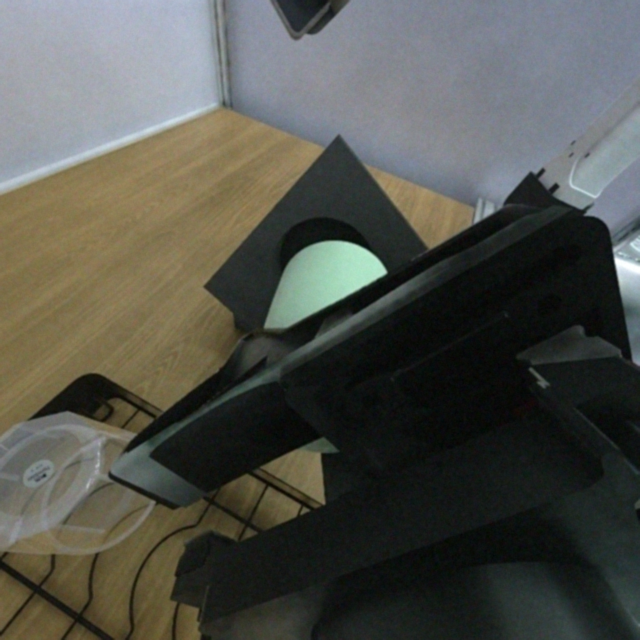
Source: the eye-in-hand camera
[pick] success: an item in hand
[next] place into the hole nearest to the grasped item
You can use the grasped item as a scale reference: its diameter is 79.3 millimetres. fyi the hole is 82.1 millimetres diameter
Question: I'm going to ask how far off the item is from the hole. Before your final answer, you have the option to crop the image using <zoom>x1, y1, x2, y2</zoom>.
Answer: <zoom>250, 190, 460, 400</zoom>
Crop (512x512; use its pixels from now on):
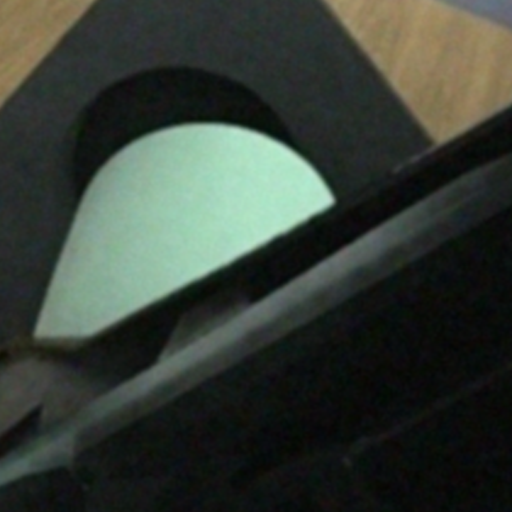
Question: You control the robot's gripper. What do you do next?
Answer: Swing the item's rear end 10° toward the camera, pivoting on its leading end. Shift the item 12.8 mm left and 5.5 mm toward the camera. Then push it straight in.
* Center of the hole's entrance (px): (175, 201)
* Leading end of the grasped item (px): (206, 251)
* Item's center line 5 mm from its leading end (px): (204, 260)
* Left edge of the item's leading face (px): (75, 220)
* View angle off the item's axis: 33°
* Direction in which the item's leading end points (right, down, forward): [0.14, -0.61, 0.78]
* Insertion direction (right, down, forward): [0.11, -0.46, 0.88]
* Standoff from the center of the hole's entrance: 21.5 mm
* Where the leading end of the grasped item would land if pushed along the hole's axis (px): (210, 226)
